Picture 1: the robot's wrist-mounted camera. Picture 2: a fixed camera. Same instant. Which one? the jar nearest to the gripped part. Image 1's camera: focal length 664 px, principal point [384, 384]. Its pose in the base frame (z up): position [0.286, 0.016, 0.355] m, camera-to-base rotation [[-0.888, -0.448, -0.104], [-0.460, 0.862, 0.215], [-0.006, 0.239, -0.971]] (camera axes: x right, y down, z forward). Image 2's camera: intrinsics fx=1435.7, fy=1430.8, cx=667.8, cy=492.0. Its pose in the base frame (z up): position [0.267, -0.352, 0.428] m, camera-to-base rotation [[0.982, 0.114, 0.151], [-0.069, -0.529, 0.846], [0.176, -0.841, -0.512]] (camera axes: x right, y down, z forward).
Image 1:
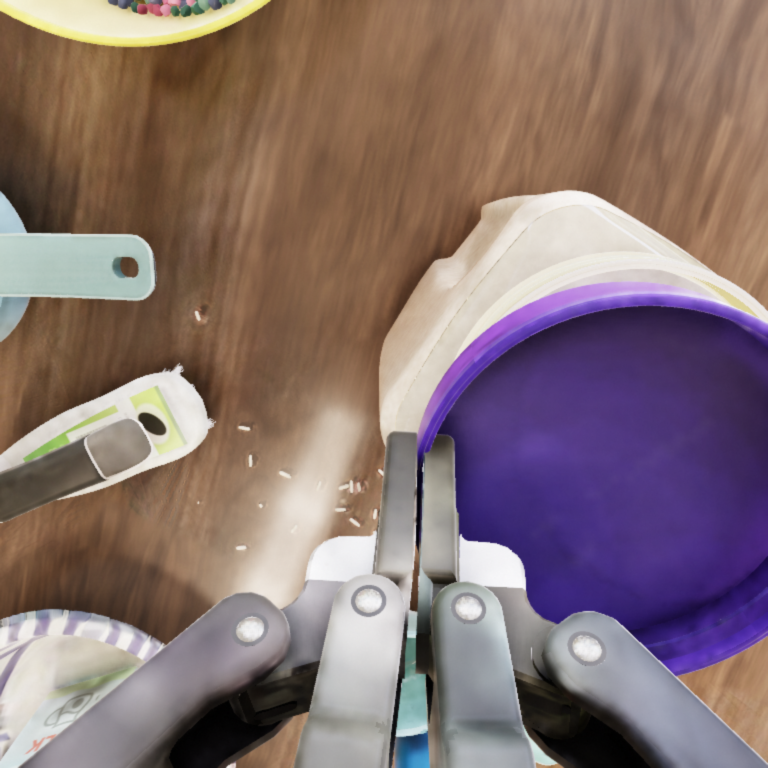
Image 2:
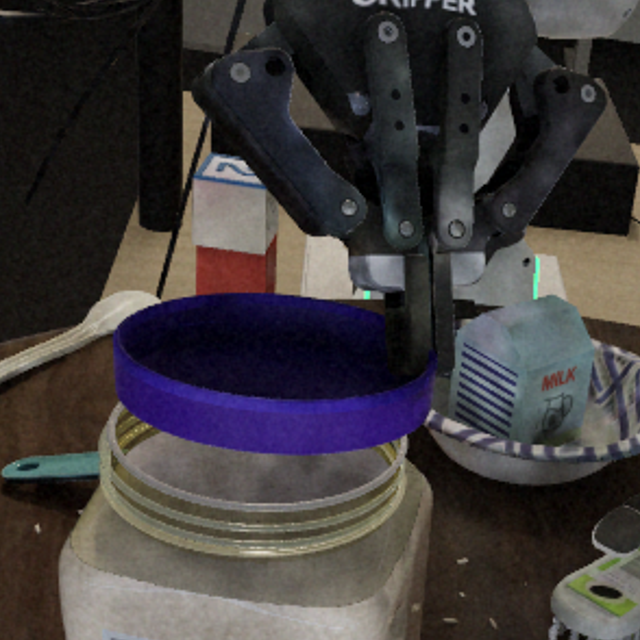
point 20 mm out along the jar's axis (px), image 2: [263, 369]
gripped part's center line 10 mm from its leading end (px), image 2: [279, 364]
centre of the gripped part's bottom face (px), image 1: [608, 473]
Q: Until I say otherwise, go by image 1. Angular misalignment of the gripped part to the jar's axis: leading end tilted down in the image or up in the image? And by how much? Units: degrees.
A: 6 deg up
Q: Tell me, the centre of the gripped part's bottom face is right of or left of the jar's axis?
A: left
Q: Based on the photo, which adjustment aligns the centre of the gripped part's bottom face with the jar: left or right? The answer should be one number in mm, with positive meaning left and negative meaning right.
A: -6.7
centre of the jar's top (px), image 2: [261, 427]
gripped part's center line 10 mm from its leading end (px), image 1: [620, 494]
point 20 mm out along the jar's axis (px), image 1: [660, 471]
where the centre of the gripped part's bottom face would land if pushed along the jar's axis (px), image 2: [277, 415]
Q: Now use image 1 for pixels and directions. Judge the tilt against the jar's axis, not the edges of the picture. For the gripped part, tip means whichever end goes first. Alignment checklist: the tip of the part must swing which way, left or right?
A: left
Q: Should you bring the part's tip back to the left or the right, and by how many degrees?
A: The left, 2°
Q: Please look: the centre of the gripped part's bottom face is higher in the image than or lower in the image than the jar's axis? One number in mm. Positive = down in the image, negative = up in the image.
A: +5.5
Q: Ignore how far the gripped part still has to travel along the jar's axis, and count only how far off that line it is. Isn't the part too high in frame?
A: No
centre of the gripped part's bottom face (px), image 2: [277, 394]
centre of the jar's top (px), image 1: [627, 441]
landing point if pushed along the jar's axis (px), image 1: [598, 462]
